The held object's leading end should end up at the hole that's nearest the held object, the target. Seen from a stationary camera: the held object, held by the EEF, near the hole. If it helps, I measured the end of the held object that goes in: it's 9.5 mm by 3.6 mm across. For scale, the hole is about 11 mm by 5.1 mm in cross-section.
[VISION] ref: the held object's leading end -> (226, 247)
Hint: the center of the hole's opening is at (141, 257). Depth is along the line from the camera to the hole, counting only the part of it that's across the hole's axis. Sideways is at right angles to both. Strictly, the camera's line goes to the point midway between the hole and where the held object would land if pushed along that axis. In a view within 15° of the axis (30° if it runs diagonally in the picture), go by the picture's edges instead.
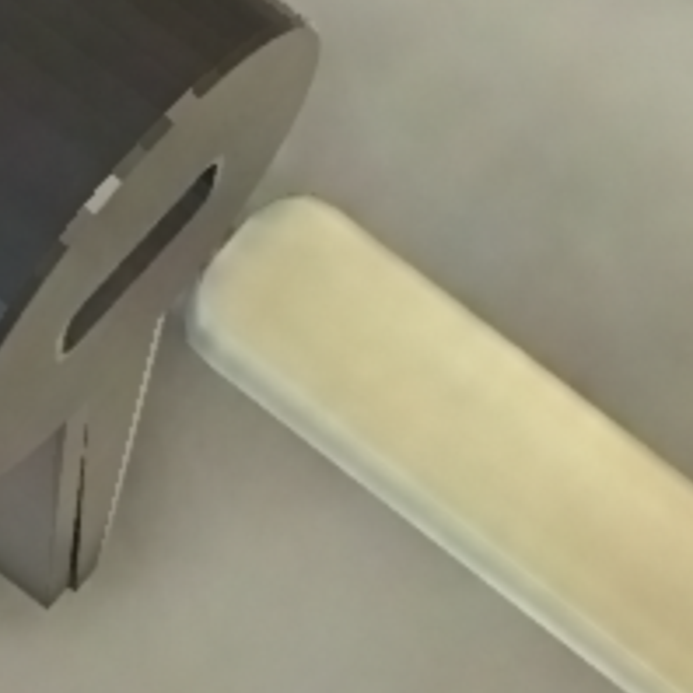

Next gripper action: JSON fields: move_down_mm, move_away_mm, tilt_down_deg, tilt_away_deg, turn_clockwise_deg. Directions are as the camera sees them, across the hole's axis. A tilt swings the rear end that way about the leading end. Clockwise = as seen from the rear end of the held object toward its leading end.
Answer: {"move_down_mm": 2.7, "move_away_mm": 1.7, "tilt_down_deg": -1, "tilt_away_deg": -6, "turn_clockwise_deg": 0}
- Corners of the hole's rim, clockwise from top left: (219, 154), (210, 197), (61, 362), (66, 321)
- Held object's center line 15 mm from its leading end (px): (473, 440)
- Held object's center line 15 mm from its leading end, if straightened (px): (476, 433)
